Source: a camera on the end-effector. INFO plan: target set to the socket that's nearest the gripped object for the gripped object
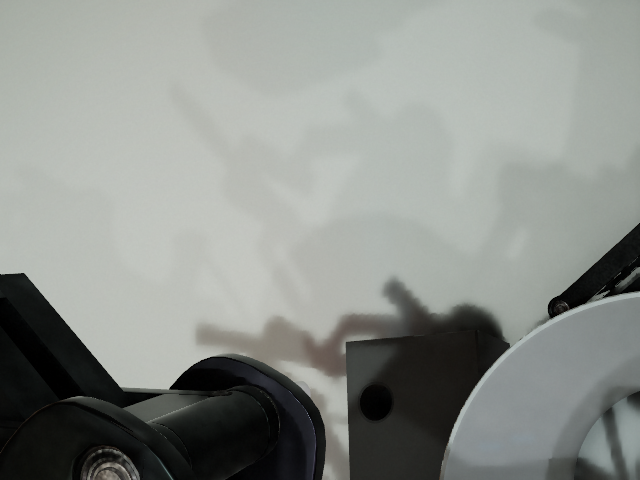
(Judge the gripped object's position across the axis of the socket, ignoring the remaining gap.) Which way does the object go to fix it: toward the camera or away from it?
Toward the camera, 9.6 mm.
